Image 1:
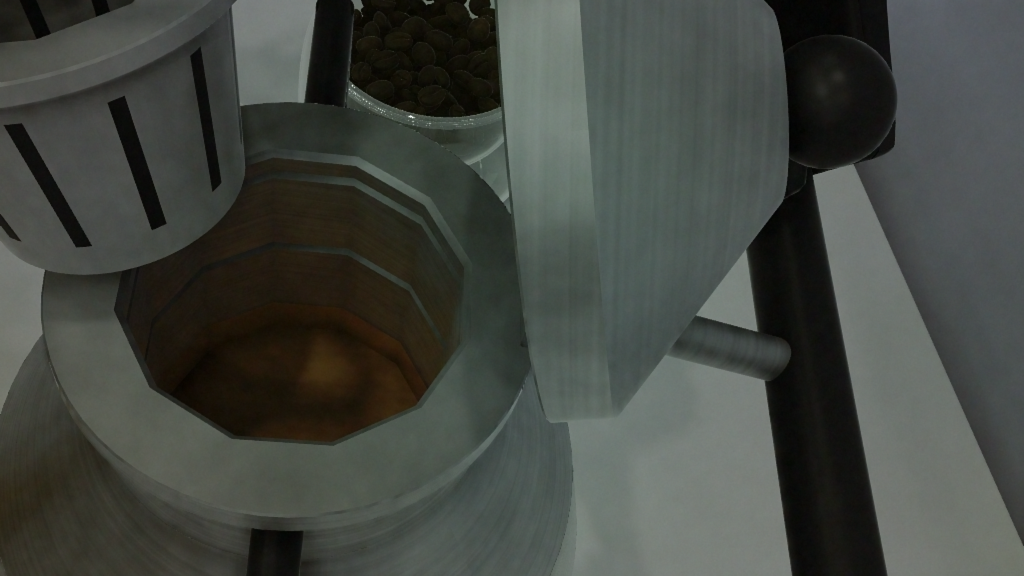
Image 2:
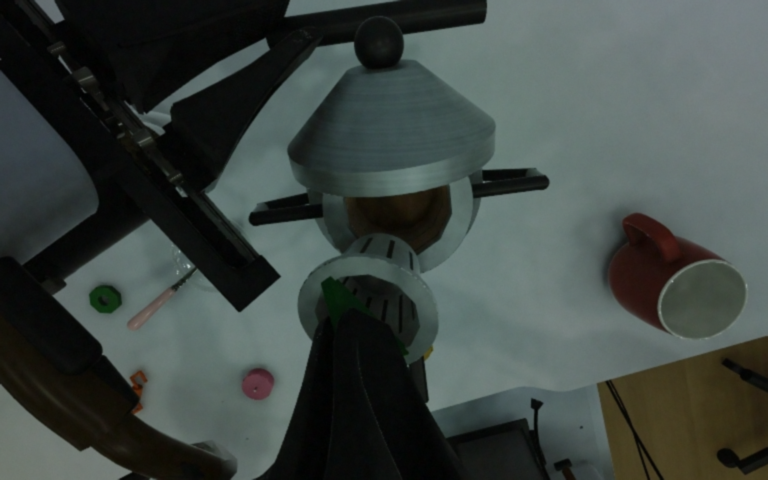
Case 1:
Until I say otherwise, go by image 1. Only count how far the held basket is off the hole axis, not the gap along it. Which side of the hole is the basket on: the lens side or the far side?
the far side

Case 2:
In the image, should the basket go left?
No

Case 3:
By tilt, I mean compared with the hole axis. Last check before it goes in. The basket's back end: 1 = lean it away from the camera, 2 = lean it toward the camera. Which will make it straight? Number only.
2

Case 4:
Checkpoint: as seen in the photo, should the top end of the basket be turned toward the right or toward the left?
right

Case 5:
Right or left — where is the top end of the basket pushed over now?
It is pushed over to the left.
